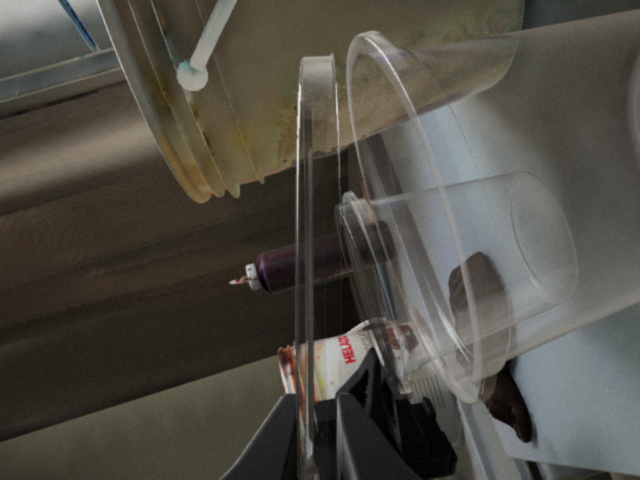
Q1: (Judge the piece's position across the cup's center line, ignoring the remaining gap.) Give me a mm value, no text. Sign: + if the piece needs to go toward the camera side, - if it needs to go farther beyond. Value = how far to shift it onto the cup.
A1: -25.6
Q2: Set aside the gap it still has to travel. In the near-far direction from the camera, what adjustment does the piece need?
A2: Move it farther from the camera.
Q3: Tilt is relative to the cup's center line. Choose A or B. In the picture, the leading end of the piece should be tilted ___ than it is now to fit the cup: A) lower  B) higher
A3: B
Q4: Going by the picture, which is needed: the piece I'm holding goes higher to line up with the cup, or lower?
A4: higher
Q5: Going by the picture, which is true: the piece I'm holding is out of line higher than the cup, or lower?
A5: lower
